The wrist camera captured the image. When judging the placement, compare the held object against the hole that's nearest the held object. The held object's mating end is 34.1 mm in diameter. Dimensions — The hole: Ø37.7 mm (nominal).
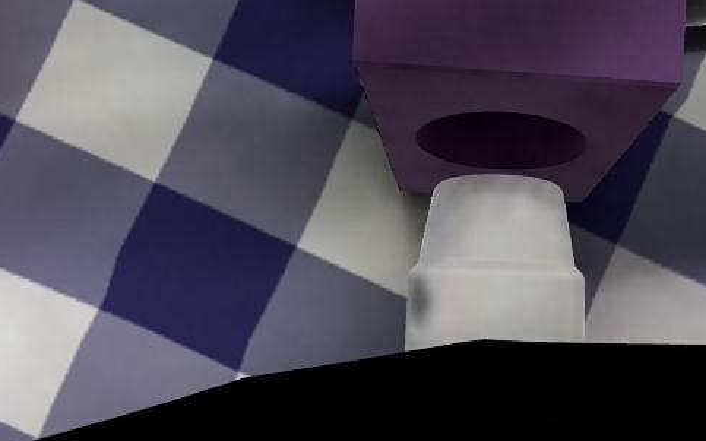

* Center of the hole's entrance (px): (501, 144)
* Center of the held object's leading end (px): (498, 183)
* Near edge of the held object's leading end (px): (499, 171)
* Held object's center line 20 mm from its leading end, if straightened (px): (494, 272)
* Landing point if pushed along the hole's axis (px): (500, 148)
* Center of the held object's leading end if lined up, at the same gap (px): (499, 179)
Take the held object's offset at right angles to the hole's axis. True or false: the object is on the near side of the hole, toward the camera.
False
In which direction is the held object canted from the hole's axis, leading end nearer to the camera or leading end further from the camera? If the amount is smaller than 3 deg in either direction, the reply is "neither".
Nearer
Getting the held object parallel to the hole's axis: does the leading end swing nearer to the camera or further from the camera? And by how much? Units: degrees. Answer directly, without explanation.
Further, 5 deg
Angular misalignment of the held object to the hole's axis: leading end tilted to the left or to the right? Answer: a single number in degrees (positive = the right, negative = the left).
-1
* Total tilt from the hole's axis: 6 deg
